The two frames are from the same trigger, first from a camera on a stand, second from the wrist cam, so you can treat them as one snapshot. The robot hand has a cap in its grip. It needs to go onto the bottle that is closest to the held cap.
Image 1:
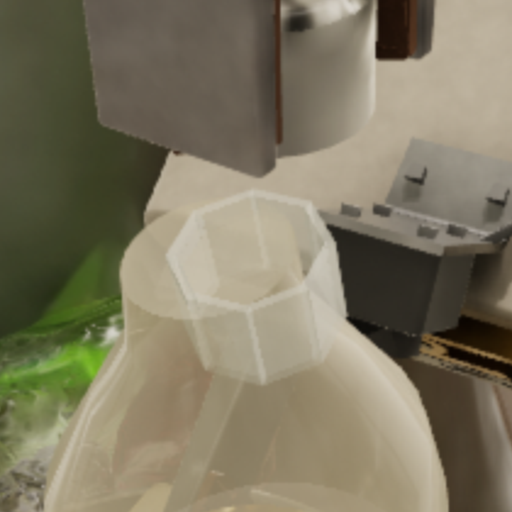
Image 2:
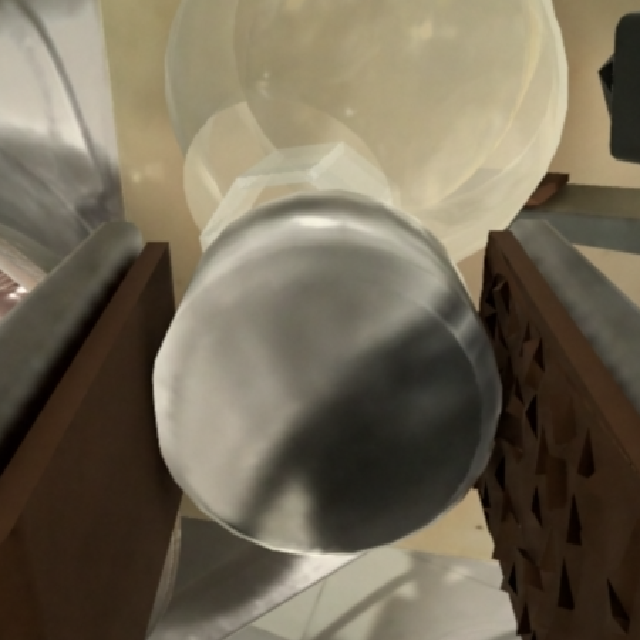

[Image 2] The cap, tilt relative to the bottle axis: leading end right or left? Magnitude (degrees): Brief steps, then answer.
Leading end at (327, 334)
20 mm back along its center line: (326, 426)
If it were straight, that would be at (270, 427)
The difference has a component of 55.0 px right
At about 11.61 px/mm, that's 55.0 / 11.61 = 4.7 mm
Its back end leans asin(4.7 / 20) = 14° that way, so its leading end points left
Answer: left, 14 deg
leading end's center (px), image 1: (266, 103)
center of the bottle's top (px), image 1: (250, 247)
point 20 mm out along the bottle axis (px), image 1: (228, 145)
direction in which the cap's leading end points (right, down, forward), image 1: [0.04, 0.82, 0.58]
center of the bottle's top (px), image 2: (292, 266)
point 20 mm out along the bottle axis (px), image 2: (240, 327)
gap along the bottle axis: 20.0 mm
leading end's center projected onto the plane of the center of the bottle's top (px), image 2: (366, 271)
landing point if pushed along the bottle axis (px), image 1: (285, 206)
